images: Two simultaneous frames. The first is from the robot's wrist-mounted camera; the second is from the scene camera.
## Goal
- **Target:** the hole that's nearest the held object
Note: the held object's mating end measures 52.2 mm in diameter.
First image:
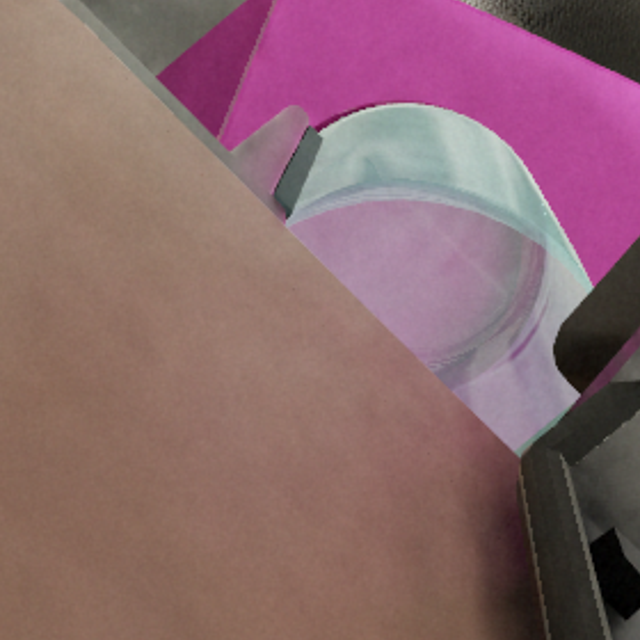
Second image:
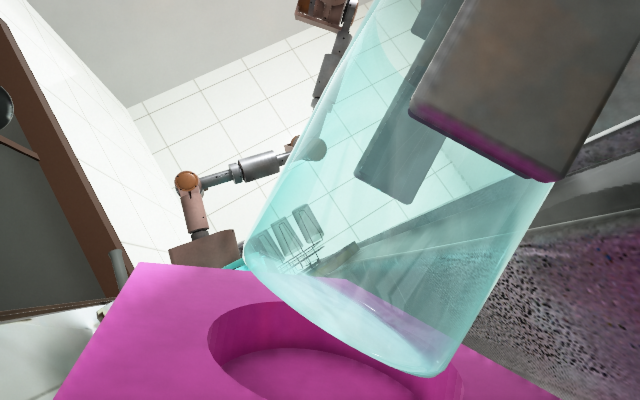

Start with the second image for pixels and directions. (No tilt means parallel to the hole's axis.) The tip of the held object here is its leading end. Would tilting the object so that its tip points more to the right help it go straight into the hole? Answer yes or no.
yes
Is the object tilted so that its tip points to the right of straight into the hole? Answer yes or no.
no
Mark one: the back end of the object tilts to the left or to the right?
right
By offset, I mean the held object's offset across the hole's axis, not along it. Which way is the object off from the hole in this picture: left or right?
left
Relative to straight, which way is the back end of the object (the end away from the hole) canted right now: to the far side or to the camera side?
Far side
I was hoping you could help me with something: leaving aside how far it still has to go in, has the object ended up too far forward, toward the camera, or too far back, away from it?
forward
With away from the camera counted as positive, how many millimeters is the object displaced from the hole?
-3.1 mm
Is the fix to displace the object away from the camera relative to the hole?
Yes
